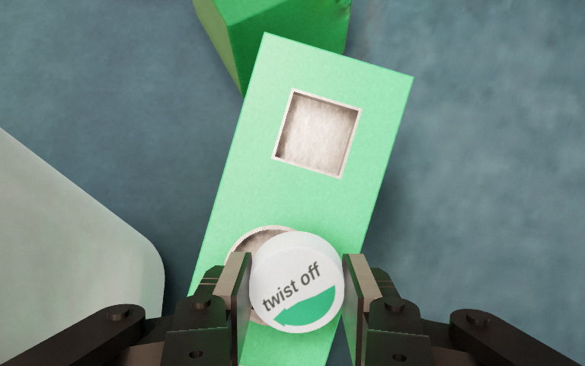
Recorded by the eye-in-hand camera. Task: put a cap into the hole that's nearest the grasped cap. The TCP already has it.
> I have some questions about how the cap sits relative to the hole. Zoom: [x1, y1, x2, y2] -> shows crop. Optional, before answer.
[210, 106, 470, 366]
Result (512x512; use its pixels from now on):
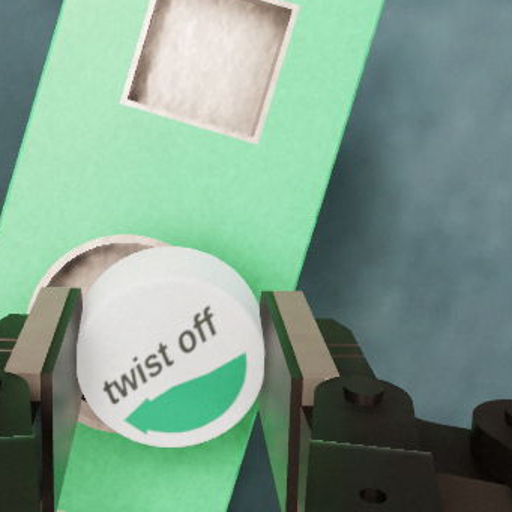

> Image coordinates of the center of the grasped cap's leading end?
[170, 331]

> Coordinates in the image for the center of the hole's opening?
[125, 334]

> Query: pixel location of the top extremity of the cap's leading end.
[170, 245]

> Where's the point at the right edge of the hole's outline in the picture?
[218, 334]

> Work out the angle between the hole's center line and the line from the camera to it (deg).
15 deg

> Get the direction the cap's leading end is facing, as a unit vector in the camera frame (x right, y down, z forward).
[0.01, -0.26, 0.97]

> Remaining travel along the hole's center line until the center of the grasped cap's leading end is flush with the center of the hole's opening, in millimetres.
Hard to tell when looking along the axis: roughly 0 to 14 mm. A look from the side would settle it.

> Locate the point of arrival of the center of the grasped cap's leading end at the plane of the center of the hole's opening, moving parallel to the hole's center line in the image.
[170, 325]

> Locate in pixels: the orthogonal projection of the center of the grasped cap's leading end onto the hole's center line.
[124, 341]

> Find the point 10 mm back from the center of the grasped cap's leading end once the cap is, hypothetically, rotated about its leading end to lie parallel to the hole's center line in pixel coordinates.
[170, 346]

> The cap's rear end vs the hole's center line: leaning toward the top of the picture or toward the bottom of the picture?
down

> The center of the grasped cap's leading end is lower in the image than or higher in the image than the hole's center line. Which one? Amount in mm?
higher, 2 mm

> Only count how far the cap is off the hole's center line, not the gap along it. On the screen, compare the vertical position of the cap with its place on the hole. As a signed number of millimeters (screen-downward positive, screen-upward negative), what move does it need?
+2 mm

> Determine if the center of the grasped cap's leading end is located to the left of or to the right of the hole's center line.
right

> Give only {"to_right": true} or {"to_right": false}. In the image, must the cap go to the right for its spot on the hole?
{"to_right": false}

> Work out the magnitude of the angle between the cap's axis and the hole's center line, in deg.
12 deg
